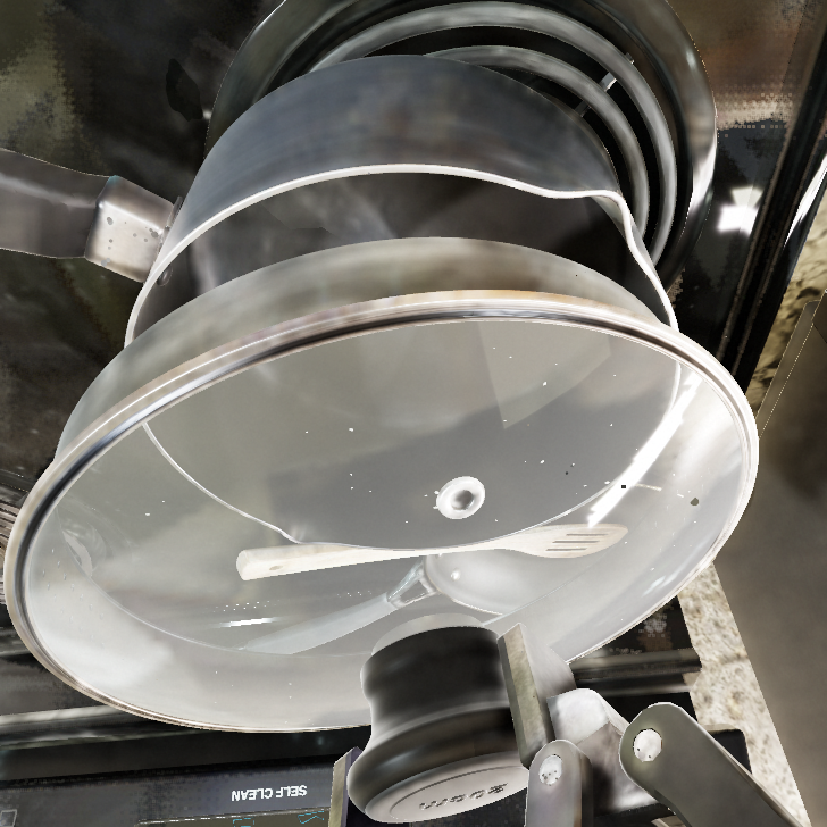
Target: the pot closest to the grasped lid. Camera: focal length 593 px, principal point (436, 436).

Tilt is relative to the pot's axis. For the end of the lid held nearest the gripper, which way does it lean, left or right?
right

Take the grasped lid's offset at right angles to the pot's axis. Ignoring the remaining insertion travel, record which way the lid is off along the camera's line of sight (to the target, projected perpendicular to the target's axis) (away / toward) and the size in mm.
Toward, 8 mm

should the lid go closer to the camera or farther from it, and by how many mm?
farther from the camera, 8 mm

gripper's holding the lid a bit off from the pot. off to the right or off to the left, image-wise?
to the left

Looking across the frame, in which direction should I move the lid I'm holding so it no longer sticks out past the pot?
To the right.

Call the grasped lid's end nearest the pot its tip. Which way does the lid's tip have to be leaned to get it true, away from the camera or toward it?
Toward

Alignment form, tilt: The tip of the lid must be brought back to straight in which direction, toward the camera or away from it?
The tip must be brought back 4° toward the camera.

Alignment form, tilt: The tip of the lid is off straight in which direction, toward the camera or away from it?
The tip is off straight by 4° away from the camera.
